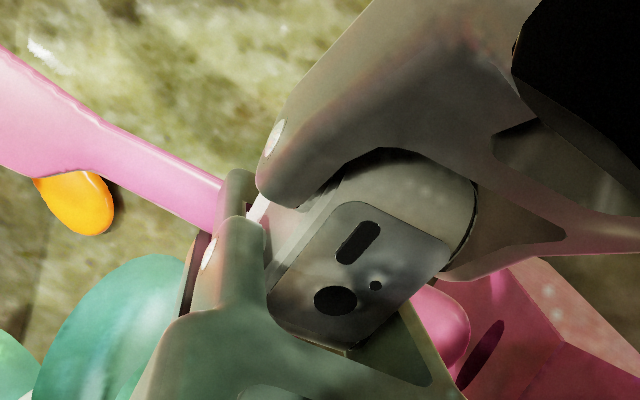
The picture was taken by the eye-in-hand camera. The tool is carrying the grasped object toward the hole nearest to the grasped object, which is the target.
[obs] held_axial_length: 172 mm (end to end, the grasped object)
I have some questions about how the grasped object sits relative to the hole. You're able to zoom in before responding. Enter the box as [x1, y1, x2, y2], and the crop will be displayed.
[410, 220, 590, 400]
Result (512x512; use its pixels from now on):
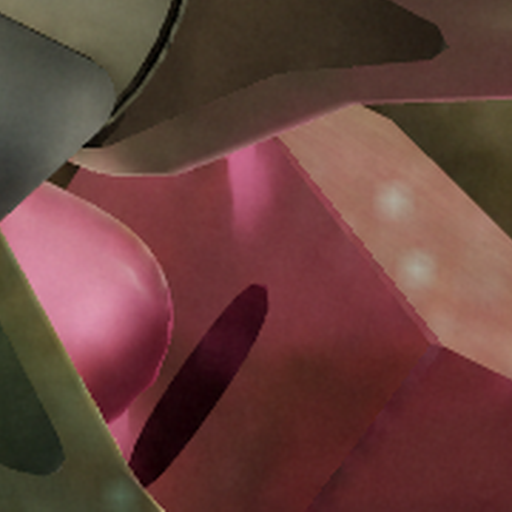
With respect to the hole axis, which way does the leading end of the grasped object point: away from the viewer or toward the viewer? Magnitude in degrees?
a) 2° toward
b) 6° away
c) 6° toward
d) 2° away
b
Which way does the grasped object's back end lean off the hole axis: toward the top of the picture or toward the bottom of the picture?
up
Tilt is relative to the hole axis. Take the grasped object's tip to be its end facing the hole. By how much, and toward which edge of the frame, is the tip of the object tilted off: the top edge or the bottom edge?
4° toward the bottom edge
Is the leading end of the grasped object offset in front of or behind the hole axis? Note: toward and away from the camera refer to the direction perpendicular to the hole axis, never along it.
in front
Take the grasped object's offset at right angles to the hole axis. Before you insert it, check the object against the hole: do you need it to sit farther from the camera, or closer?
Farther
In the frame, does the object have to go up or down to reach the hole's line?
It has to go up in the frame.
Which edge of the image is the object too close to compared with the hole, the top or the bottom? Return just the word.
bottom
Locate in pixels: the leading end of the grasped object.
[144, 389]
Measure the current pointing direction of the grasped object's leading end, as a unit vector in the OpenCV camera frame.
[0.84, 0.51, 0.18]
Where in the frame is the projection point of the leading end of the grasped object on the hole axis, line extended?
[113, 347]
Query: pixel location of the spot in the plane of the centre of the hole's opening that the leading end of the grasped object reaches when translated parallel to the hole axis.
[233, 432]
